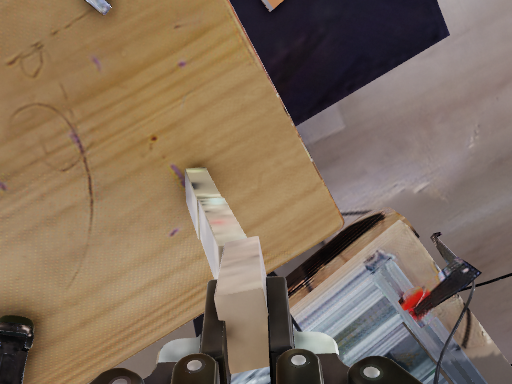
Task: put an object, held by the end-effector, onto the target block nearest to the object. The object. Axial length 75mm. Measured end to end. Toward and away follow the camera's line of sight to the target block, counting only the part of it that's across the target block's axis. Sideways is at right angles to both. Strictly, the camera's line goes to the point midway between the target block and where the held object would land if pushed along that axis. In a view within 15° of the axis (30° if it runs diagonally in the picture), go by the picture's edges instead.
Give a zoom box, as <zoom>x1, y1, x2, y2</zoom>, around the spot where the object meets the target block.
<zoom>160, 124, 420, 384</zoom>
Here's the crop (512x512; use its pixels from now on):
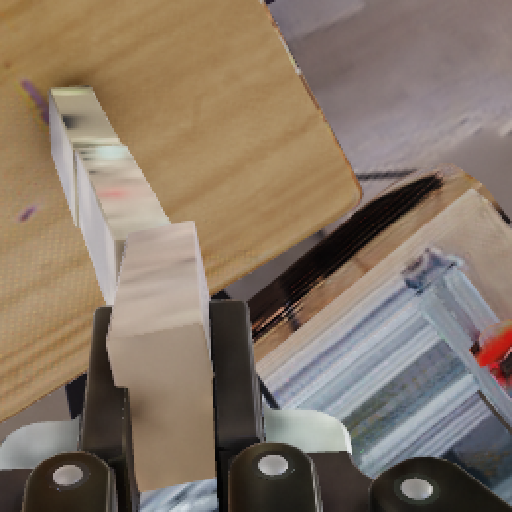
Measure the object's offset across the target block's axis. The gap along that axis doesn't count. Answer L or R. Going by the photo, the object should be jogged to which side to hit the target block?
L
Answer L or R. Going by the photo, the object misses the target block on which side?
R
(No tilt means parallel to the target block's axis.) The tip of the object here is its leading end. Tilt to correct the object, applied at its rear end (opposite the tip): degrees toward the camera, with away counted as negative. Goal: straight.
-13°
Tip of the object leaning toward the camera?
No
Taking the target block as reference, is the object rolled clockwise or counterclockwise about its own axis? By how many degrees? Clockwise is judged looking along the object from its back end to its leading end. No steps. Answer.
9° counterclockwise
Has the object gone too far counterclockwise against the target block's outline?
Yes
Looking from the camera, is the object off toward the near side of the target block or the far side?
Near side
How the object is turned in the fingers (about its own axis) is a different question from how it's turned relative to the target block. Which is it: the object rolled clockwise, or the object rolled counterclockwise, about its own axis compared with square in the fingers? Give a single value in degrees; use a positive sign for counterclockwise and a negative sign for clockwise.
+8
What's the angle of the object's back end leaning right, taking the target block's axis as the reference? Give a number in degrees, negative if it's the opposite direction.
-6
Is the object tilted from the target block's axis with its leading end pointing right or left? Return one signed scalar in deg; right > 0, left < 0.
+6
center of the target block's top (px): (148, 287)
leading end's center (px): (171, 280)
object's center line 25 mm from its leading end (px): (171, 312)
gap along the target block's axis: 10.3 mm
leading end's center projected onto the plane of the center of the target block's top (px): (162, 262)
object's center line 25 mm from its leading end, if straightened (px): (195, 331)
